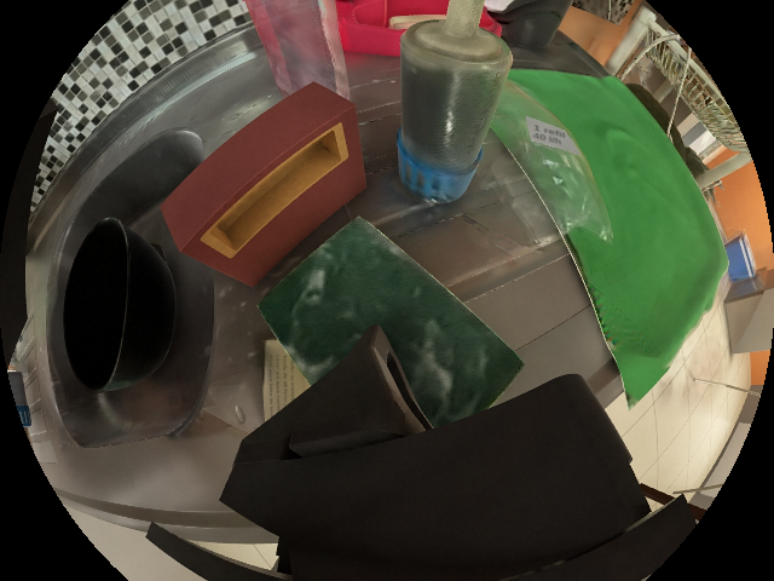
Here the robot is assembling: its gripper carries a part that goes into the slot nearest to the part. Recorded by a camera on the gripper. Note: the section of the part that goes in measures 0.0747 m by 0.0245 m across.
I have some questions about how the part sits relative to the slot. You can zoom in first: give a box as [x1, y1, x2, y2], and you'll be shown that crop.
[100, 0, 540, 440]
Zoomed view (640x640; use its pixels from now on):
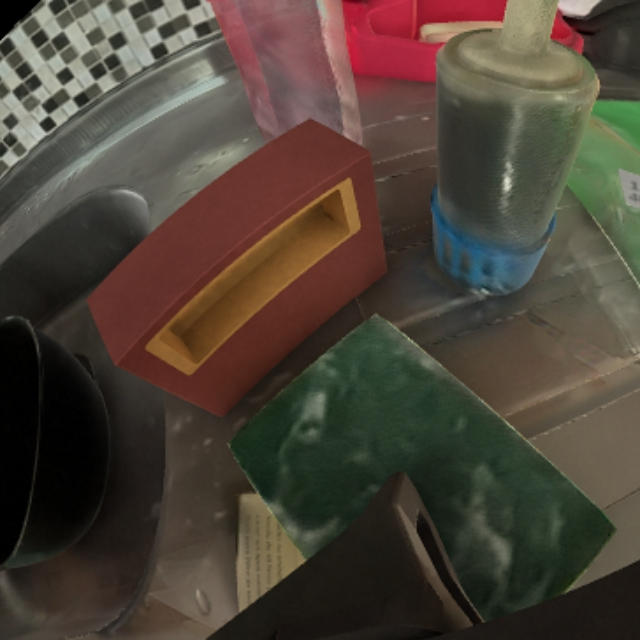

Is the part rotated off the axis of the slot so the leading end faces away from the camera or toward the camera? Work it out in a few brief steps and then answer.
If it were straight, the part would be seen about 67° from end-on
It's seen about 54° from end-on
Its tail end leans 67 - 54 = 13° toward the camera, so its leading end points away from the camera
Final answer: Away

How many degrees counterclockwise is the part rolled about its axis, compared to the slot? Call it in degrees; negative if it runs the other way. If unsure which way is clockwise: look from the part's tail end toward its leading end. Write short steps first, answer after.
Across its leading end, its midline runs from [241, 450] to [380, 328]
Matched to the slot, that would run from [243, 451] to [379, 327]
So it's rolled about 2° clockwise
Final answer: -2

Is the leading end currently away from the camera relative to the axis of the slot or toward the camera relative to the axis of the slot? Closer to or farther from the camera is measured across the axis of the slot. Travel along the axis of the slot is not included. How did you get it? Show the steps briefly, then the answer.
Leading end at [310, 388], slot at [260, 276]
Gap along the axis ≈ 29.1 mm
Pushed straight in, it lands at [268, 340]
Its miss has a component of 52.7 px away from the camera
Scale that way ≈ 1.5 px/mm
Offset = 52.7 / 1.5 = 35.1 mm
Final answer: Away
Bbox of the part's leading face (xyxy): [224, 310, 386, 459]
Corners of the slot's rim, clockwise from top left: [157, 338], [339, 187], [350, 233], [196, 365]
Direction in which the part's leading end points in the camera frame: [-0.67, -0.65, 0.36]
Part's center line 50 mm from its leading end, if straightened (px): [397, 483]
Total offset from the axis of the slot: 37.5 mm
